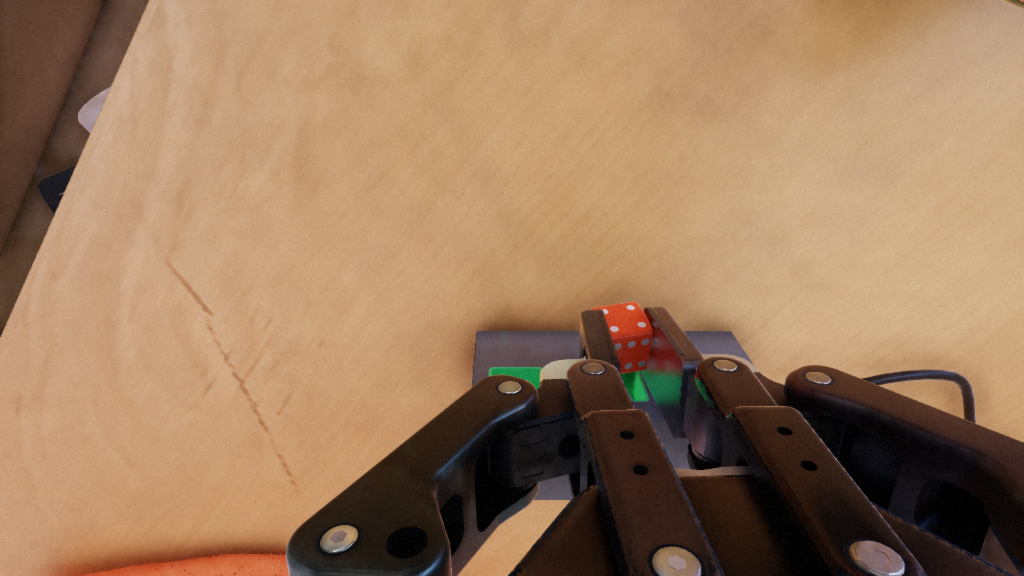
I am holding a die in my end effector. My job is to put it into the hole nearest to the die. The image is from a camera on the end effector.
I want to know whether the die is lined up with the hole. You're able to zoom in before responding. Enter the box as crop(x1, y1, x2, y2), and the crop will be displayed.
crop(540, 290, 690, 440)
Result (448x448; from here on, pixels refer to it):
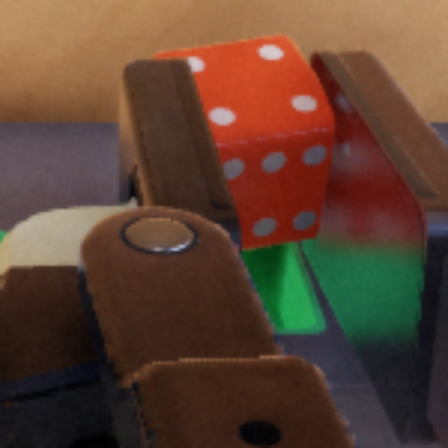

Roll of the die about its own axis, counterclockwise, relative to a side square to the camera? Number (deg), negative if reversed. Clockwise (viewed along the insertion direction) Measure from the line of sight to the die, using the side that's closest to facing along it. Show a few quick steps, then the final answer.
Across its leading end, its midline runs from (160, 214) to (302, 190)
Square to the camera, that would run from (157, 191) to (308, 213)
So it's rolled about 26° counterclockwise
Answer: 26

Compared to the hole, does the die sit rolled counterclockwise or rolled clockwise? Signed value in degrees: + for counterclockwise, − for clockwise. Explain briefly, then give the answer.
Across its leading end, its midline runs from (160, 214) to (302, 190)
Matched to the hole, that would run from (157, 203) to (307, 201)
So it's rolled about 12° counterclockwise
Answer: 12

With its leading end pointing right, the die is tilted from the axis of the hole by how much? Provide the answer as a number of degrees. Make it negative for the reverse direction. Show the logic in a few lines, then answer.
Leading end at (232, 202)
10 mm back along its center line: (241, 126)
If it were straight, that would be at (241, 117)
The difference has a component of 1.2 px right
At about 10.35 px/mm, that's 1.2 / 10.35 = 0.1 mm
Its rear end leans asin(0.1 / 10) = 1° that way, so its leading end points left
Answer: -1

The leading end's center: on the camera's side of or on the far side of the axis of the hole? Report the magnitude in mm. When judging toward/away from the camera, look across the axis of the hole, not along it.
3.3 mm to the far side

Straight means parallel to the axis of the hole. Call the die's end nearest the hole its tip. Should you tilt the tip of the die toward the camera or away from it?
toward

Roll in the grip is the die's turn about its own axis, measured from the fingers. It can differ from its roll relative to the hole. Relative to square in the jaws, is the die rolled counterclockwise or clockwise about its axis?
counterclockwise
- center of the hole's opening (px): (224, 279)
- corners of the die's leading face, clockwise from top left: (136, 165), (274, 143), (333, 241), (186, 266)
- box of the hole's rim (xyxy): [136, 234, 320, 328]
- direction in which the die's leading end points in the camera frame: [0.02, 0.82, 0.58]
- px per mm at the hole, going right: 10.0

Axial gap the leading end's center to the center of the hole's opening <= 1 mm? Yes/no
no
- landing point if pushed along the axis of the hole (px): (226, 261)
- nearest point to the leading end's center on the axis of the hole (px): (231, 220)
